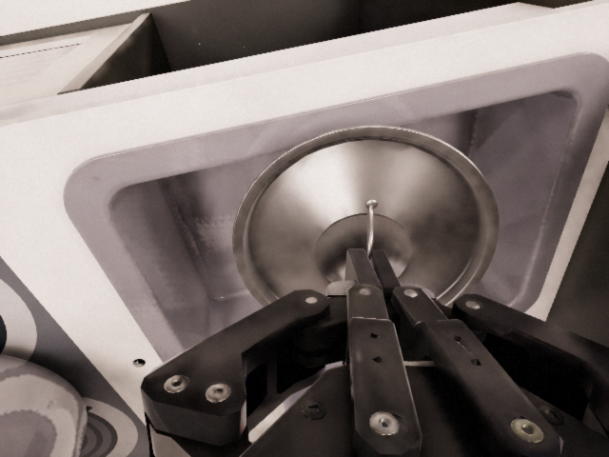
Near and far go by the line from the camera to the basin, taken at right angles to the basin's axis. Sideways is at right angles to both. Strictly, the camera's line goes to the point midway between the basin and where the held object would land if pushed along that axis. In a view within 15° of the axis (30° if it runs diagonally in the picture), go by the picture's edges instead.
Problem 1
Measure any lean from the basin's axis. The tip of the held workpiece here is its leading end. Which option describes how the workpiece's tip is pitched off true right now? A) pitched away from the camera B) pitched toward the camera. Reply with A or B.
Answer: A

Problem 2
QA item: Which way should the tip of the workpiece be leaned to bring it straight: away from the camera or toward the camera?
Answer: The tip should be leaned 7° toward the camera.

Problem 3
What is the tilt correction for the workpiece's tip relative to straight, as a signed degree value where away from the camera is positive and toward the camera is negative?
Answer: -7°

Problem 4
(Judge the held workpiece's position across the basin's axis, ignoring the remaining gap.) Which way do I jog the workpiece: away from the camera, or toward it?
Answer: away

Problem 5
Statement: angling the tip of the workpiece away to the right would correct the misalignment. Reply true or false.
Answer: false
